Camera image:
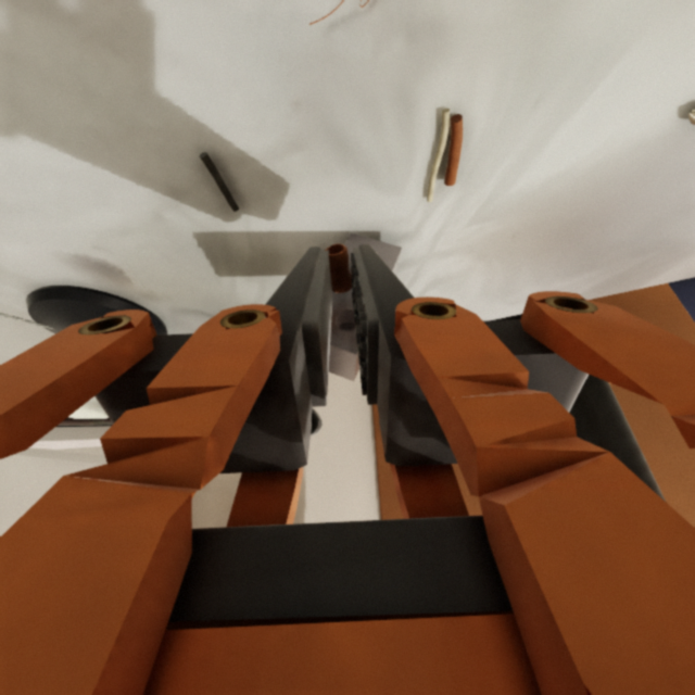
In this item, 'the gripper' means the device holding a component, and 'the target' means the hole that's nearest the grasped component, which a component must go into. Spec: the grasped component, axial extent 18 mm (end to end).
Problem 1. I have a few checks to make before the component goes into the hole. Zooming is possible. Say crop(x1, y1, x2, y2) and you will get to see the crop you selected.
crop(260, 200, 400, 340)
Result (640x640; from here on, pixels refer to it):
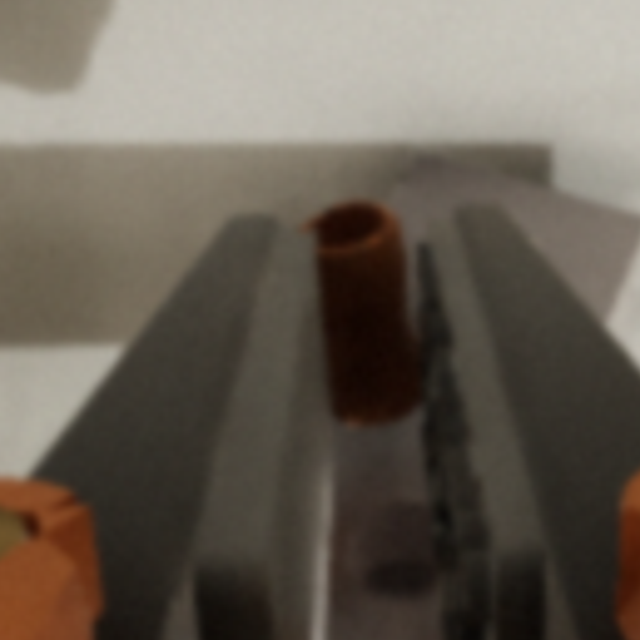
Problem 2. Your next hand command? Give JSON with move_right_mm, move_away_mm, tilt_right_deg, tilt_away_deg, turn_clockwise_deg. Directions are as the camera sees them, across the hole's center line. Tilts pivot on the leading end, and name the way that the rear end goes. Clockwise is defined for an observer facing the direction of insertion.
{"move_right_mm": 2.2, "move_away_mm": -9.1, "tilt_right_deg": 8, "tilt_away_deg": -13, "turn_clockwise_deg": 0}
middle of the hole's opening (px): (404, 548)
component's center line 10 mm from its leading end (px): (363, 307)
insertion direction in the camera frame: [-0.01, 0.44, 0.90]
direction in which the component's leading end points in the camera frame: [0.14, 0.63, 0.76]
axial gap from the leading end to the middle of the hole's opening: 10 mm
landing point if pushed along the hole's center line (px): (381, 467)
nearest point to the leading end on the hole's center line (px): (405, 489)
